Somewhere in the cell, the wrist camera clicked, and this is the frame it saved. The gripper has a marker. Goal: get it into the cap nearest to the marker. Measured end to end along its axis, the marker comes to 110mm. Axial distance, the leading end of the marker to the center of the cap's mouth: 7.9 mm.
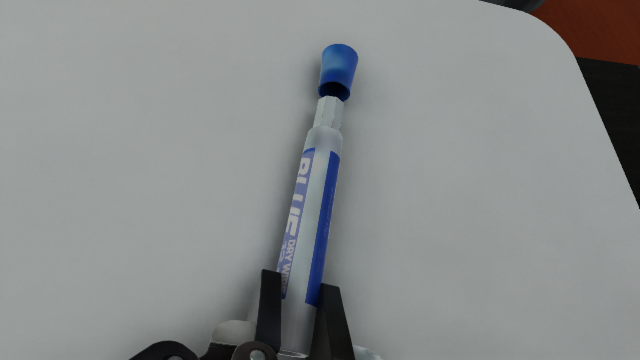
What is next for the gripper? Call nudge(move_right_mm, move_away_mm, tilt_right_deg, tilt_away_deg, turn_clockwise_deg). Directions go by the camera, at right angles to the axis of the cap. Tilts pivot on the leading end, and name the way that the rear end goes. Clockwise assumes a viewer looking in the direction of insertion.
nudge(0.4, -0.2, 0, 0, 0)
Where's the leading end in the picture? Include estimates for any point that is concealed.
(331, 104)
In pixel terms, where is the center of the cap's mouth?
(334, 92)
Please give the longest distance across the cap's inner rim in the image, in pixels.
29
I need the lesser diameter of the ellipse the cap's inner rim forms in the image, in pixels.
20
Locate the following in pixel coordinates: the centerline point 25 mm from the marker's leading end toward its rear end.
(322, 147)
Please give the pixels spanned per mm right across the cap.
2.1
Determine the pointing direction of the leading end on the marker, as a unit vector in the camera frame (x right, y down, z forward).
[0.16, -0.86, 0.49]
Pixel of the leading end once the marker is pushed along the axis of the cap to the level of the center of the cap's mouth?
(333, 92)
